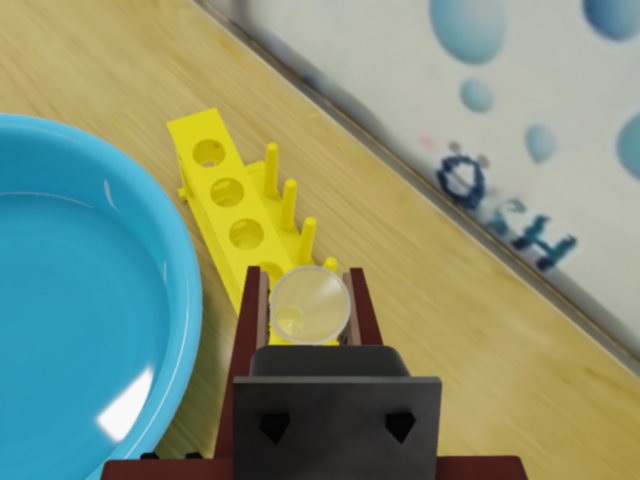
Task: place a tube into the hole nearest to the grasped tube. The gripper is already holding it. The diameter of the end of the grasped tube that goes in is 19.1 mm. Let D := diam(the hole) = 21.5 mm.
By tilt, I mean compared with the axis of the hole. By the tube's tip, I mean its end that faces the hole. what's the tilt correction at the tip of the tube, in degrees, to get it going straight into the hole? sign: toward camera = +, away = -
+15°

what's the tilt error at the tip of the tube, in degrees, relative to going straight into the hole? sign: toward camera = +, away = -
-15°

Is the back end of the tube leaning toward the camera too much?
Yes
